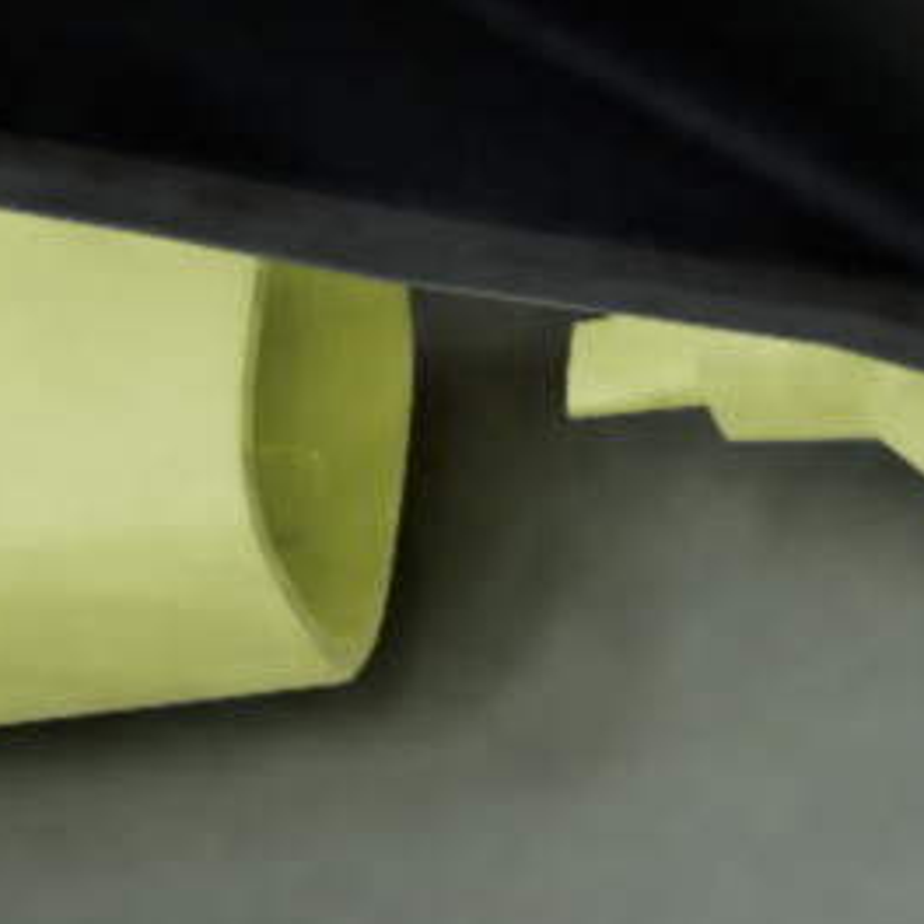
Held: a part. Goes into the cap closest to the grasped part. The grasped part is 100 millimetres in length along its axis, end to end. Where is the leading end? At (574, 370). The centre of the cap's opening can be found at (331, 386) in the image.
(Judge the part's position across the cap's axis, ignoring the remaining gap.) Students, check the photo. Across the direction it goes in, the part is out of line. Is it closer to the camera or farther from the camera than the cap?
Farther

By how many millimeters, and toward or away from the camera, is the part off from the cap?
2 mm away from the camera.

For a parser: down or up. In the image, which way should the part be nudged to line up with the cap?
up

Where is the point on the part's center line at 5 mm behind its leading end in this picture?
(694, 353)

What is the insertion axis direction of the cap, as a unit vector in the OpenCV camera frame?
[-0.99, 0.13, 0.08]

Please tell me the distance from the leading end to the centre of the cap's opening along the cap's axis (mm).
9 mm

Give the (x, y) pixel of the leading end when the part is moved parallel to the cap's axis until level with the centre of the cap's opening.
(348, 400)
